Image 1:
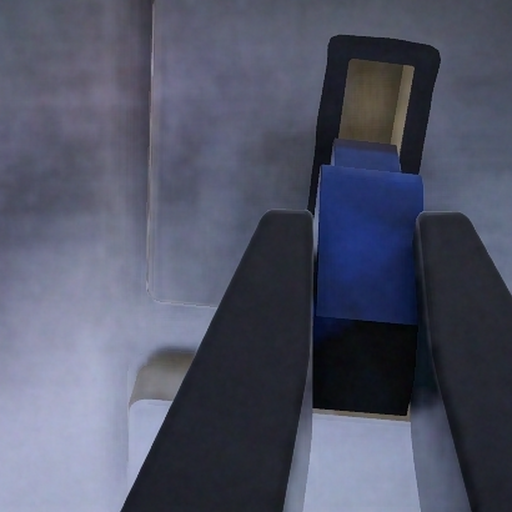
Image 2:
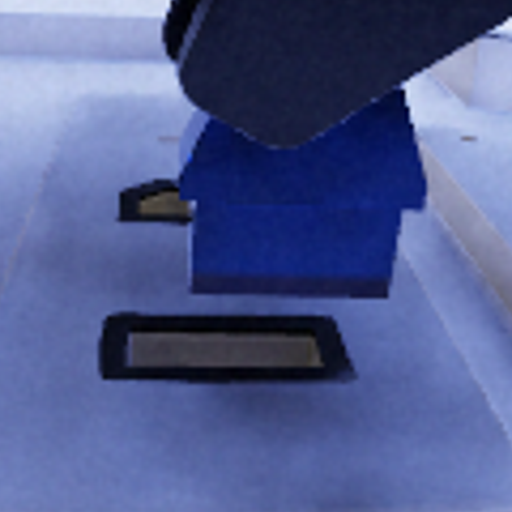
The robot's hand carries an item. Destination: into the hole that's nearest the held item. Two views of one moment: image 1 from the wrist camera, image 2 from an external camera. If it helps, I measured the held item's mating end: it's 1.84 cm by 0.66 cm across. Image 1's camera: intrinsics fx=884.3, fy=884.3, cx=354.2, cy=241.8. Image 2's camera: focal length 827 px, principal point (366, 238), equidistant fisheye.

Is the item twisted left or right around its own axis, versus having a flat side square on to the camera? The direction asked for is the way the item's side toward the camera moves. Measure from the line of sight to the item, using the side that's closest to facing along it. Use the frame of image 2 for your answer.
Right
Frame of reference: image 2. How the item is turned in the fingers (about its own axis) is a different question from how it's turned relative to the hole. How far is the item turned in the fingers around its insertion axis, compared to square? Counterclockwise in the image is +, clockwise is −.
-6°
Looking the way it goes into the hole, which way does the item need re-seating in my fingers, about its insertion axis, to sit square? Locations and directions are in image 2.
Counterclockwise
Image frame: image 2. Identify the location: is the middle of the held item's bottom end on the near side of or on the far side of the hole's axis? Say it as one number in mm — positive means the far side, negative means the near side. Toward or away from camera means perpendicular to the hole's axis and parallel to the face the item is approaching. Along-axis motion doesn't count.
-0.6
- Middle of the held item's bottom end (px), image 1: (354, 218)
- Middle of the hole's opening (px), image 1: (369, 143)
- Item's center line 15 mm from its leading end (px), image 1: (358, 296)
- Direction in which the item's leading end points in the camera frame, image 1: [-0.03, -0.51, 0.86]
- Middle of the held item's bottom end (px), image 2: (286, 280)
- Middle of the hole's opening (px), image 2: (223, 346)
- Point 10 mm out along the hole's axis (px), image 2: (229, 255)
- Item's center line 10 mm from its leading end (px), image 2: (297, 180)
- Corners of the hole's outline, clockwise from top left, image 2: (127, 325), (314, 327), (326, 367), (124, 366)
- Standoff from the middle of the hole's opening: 8.3 mm
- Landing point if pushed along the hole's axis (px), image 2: (279, 353)
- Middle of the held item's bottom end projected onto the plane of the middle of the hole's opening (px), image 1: (352, 185)
